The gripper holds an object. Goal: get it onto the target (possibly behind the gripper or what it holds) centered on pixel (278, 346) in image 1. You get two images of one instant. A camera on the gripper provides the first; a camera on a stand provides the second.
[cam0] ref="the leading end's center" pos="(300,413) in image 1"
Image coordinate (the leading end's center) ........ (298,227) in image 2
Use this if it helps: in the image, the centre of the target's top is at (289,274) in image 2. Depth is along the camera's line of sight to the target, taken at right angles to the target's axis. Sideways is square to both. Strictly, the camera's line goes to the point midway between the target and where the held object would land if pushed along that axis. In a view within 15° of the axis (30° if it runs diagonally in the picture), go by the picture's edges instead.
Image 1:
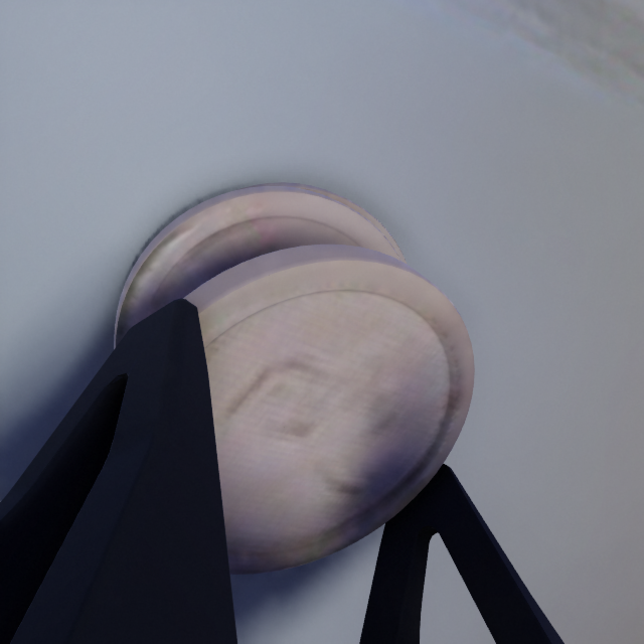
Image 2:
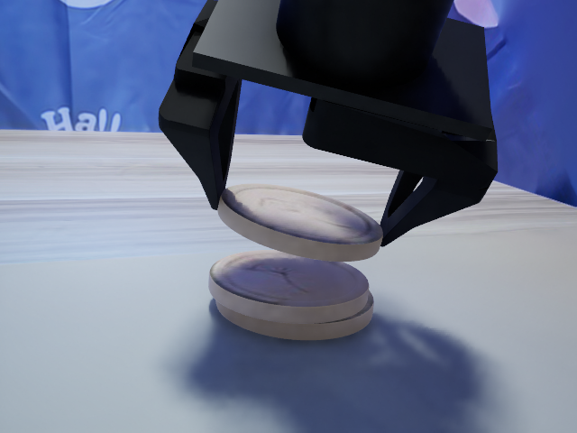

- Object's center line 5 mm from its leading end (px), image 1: (308,427)
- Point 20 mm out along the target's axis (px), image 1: (299,381)
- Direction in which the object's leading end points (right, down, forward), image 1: [-0.38, -0.46, 0.80]
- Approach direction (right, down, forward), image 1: [-0.31, -0.35, 0.88]
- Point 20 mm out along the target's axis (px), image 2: (292,235)
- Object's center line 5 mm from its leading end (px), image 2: (300,218)
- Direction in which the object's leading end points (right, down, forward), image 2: [-0.23, 0.93, 0.29]
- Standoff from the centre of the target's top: 25.4 mm
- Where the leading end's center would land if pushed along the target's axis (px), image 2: (294,277)
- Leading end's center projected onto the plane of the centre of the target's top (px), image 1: (273,364)
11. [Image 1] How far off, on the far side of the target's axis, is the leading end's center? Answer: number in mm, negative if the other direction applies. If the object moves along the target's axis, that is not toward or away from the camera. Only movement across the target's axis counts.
3.9
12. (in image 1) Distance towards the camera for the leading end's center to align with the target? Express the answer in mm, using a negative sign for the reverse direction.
3.9
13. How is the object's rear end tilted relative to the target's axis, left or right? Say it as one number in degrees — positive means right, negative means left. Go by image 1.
1
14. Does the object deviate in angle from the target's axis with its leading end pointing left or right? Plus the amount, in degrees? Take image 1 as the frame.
1° left
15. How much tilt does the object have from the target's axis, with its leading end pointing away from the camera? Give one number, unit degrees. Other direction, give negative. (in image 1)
-9
